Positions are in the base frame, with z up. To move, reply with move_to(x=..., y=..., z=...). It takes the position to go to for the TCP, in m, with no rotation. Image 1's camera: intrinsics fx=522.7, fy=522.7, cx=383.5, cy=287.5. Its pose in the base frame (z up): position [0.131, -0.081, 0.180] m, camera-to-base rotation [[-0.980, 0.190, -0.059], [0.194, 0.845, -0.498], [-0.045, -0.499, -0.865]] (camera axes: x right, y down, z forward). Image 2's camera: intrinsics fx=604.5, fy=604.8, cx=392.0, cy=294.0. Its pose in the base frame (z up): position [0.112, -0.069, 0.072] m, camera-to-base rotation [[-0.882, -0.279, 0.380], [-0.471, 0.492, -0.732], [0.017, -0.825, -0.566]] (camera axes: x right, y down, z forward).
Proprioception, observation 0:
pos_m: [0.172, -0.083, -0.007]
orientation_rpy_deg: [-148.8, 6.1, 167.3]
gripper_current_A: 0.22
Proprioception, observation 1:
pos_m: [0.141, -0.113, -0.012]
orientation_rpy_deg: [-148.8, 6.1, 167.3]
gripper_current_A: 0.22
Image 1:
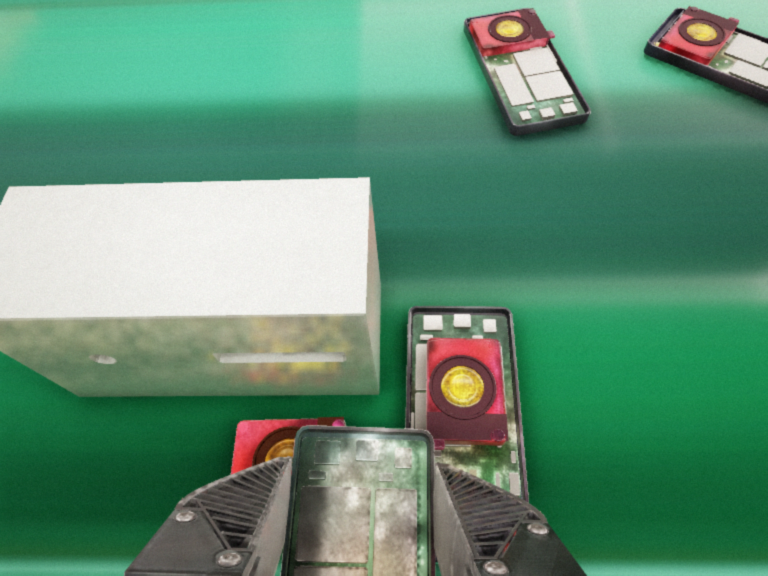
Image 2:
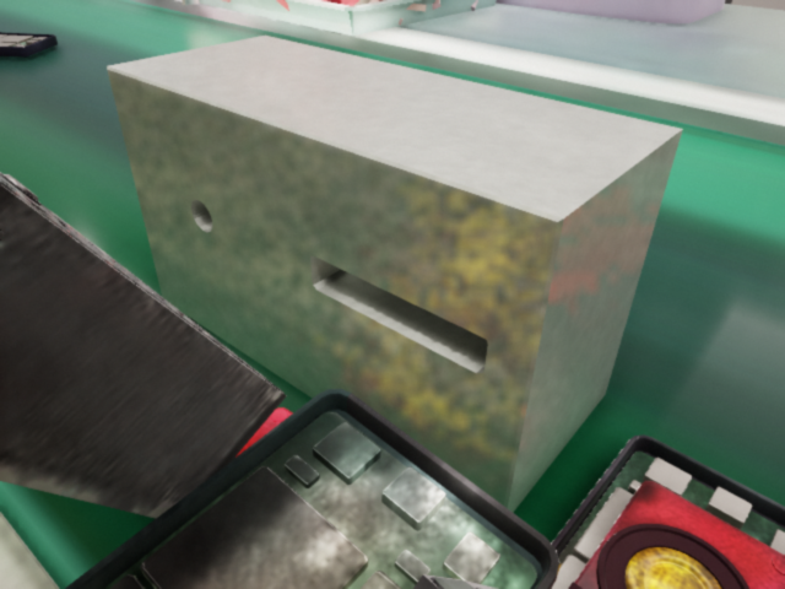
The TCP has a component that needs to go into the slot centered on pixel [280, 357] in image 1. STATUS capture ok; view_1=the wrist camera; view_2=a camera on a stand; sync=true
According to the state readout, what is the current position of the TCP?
[0.141, -0.113, -0.012]
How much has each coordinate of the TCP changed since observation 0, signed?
[-0.031, -0.030, -0.005]
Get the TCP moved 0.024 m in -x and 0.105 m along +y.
move_to(x=0.117, y=-0.008, z=-0.012)
